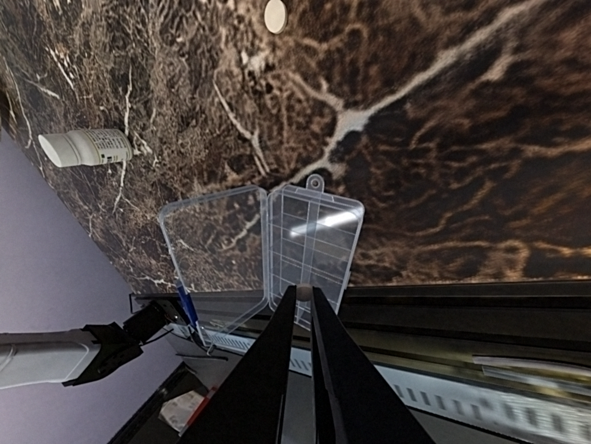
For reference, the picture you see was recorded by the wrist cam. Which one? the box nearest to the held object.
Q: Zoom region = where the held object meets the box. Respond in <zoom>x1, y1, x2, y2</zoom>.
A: <zoom>210, 190, 390, 370</zoom>
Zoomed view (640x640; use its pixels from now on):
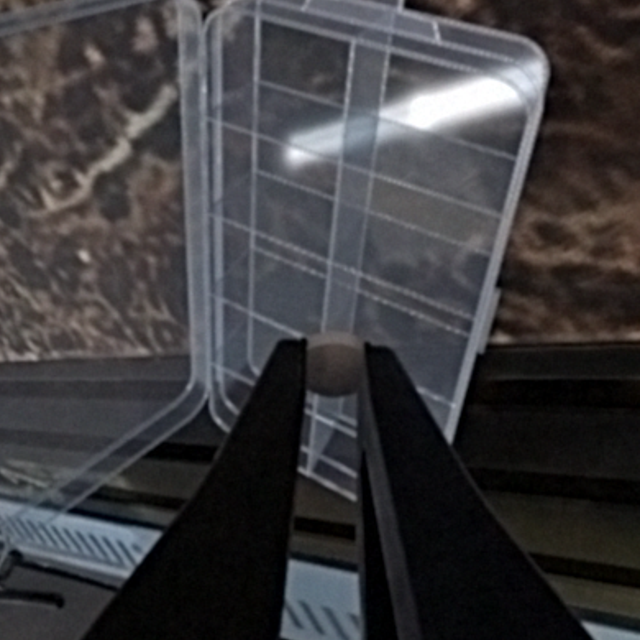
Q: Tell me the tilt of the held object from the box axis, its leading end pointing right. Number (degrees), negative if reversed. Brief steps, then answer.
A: Leading end at (333, 353)
10 mm back along its center line: (334, 405)
If it were straight, that would be at (305, 400)
The difference has a component of 28.6 px right
At about 6.93 px/mm, that's 28.6 / 6.93 = 4.1 mm
Its rear end leans asin(4.1 / 10) = 24° that way, so its leading end points left
Answer: -24
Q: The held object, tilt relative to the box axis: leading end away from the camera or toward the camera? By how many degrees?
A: Away, 10 degrees
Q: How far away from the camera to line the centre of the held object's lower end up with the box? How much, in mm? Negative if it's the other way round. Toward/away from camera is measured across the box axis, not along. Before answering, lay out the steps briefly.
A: Leading end at (333, 353), box at (392, 332)
Gap along the axis ≈ 27.3 mm
Pushed straight in, it lands at (392, 252)
Its miss has a component of 68.9 px toward the camera
Scale that way ≈ 3.51 px/mm
Offset = 68.9 / 3.51 = 19.6 mm
Answer: 19.6
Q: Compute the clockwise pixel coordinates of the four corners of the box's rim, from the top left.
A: (331, 263), (474, 320), (452, 401), (323, 343)
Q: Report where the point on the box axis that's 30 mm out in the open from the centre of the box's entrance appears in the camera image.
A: (331, 452)
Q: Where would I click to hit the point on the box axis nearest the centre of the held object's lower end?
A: (337, 439)
